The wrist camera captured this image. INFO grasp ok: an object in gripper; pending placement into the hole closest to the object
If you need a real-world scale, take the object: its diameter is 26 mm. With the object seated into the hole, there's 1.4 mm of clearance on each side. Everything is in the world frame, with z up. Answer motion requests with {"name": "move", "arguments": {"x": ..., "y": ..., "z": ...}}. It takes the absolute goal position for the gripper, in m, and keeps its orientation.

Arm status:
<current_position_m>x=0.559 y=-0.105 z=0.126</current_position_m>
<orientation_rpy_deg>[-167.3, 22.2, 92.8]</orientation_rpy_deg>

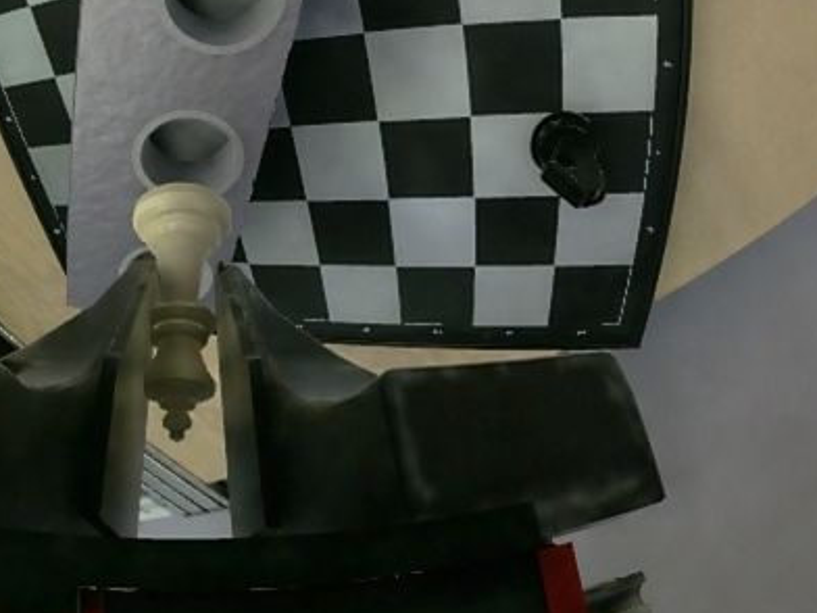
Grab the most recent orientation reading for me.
[-167.3, 22.2, 92.8]
